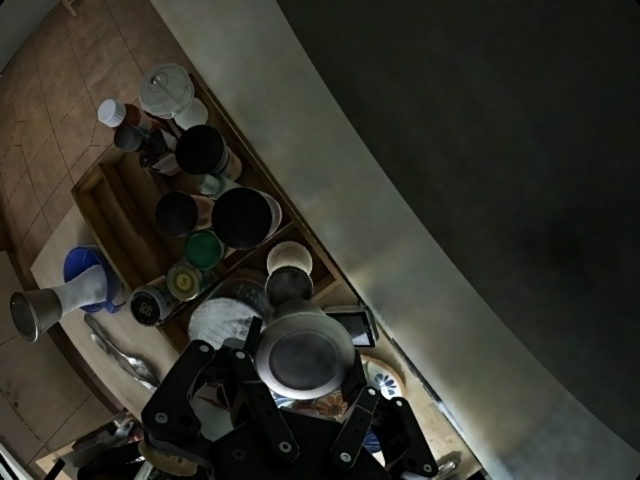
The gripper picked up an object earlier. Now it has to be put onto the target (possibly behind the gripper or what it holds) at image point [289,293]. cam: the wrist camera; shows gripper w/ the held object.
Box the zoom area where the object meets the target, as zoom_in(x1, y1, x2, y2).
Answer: zoom_in(200, 220, 380, 400)
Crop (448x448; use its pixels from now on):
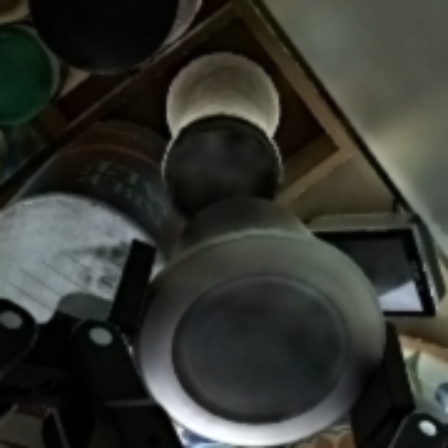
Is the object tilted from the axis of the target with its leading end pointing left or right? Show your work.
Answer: Leading end at (244, 264)
50 mm back along its center line: (257, 333)
If it were straight, that would be at (251, 339)
The difference has a component of 6.8 px right
At about 3.76 px/mm, that's 6.8 / 3.76 = 1.8 mm
Its tail end leans asin(1.8 / 50) = 2° that way, so its leading end points left
So: left
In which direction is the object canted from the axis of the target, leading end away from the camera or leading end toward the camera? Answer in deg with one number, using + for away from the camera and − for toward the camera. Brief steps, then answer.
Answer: Leading end at (244, 264)
50 mm back along its center line: (257, 333)
If it were straight, that would be at (251, 339)
The difference has a component of 5.6 px toward the camera
At about 3.15 px/mm, that's 5.6 / 3.15 = 1.8 mm
Its tail end leans asin(1.8 / 50) = 2° that way, so its leading end points away from the camera
So: +2
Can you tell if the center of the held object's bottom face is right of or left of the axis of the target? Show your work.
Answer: Leading end at (244, 264), target at (222, 182)
Gap along the axis ≈ 33.6 mm
Pushed straight on, it lands at (241, 228)
Its miss has a component of 17.6 px right
Scale that way ≈ 2.65 px/mm
Offset = 17.6 / 2.65 = 6.6 mm
So: right
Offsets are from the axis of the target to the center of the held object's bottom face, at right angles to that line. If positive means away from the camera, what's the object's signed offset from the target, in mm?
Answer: +18.8 mm
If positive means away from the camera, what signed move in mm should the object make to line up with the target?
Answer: -18.8 mm
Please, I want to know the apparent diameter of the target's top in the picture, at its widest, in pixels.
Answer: 115 px
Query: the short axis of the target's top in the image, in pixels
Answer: 109 px
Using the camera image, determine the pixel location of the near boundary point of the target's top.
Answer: (220, 125)
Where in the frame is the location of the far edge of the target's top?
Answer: (224, 236)
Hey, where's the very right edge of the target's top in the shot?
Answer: (280, 180)
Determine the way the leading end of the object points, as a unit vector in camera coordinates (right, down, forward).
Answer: [-0.14, -0.07, 0.99]
